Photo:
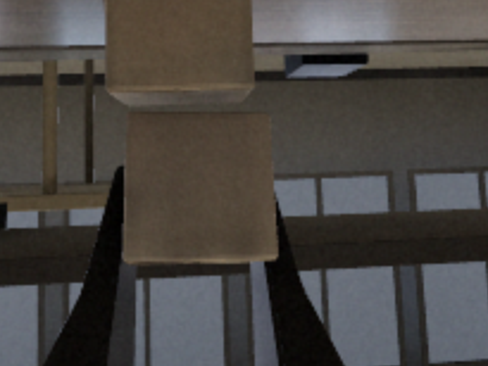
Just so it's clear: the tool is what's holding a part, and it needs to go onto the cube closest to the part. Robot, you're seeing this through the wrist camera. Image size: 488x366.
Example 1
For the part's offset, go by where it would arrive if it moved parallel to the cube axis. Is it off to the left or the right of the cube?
right

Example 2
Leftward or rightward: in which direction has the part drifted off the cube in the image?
Rightward

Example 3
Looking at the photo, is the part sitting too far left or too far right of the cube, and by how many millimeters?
Too far right, 2 mm

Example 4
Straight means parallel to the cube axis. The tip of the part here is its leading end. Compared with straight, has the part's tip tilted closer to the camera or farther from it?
Farther from the camera.
